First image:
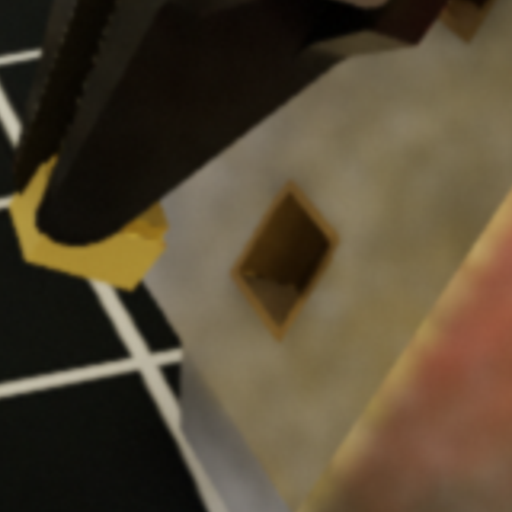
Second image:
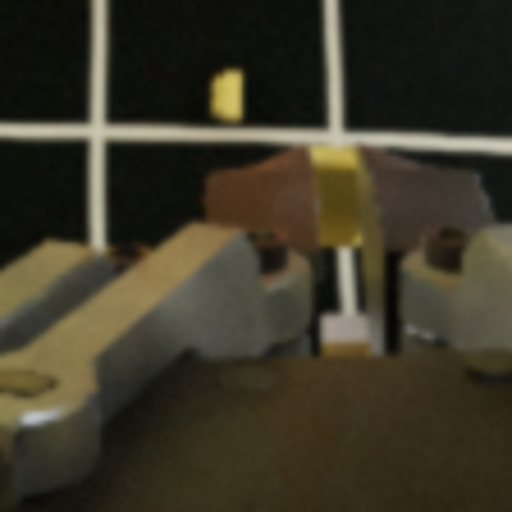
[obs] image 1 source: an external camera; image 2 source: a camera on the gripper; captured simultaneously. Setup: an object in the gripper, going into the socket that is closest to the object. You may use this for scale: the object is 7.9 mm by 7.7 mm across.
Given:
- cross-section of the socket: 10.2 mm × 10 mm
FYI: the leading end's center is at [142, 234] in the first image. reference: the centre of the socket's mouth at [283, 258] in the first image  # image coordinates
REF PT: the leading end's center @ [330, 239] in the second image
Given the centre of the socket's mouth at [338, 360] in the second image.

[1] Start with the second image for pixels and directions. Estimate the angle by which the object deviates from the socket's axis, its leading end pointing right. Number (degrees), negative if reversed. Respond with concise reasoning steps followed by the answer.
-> Leading end at [330, 239]
10 mm back along its center line: [332, 167]
If it were straight, that would be at [332, 167]
The difference has a component of 0.3 px right
At about 7.42 px/mm, that's 0.3 / 7.42 = 0.0 mm
Its back end leans asin(0.0 / 10) = 0° that way
So: 0
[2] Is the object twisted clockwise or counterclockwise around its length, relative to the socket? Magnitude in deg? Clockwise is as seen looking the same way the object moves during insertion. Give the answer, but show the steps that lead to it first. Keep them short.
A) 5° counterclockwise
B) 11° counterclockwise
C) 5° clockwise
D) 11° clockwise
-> Across its leading end, its midline runs from [301, 237] to [358, 241]
Matched to the socket, that would run from [302, 239] to [358, 239]
So it's rolled about 11° clockwise
So: D
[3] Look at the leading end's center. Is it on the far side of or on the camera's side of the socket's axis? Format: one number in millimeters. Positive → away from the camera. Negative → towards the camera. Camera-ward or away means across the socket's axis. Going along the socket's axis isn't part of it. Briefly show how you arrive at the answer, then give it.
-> The second image: leading end at [330, 239], socket at [338, 360]
The first image: leading end at [142, 234], socket at [283, 258]
Let g be the gap along the axis, d the offset away from the second image's camera, and s the offset to the right in the second image
s ≈ -1.6 mm
In the second image it looks 15.3 mm out along the axis: 0.92 g + 0.4 d = 15.3
In the first image it looks 1.5 mm across the axis (down is positive): 0.83 d - 0.55 s = 1.5
Solving: g = 16.3 mm, d = 0.7 mm
So: 0.7
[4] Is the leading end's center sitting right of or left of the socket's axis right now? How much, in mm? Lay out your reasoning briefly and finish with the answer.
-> Leading end at [330, 239], socket at [338, 360]
Gap along the axis ≈ 16.4 mm
Pushed straight in, it lands at [326, 357]
Its miss has a component of 12.1 px left
Scale that way ≈ 7.37 px/mm
Offset = 12.1 / 7.37 = 1.6 mm
So: 1.6 mm left
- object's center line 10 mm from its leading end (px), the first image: [52, 208]
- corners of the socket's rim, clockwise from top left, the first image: [287, 188], [333, 244], [279, 329], [237, 271]
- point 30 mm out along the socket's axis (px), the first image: [17, 182]
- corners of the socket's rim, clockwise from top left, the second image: [297, 345], [369, 344], [382, 375], [307, 376]
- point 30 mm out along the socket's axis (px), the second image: [345, 142]
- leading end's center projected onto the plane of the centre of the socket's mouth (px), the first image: [285, 275]
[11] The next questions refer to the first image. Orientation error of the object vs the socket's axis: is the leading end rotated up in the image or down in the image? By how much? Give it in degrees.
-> 0°
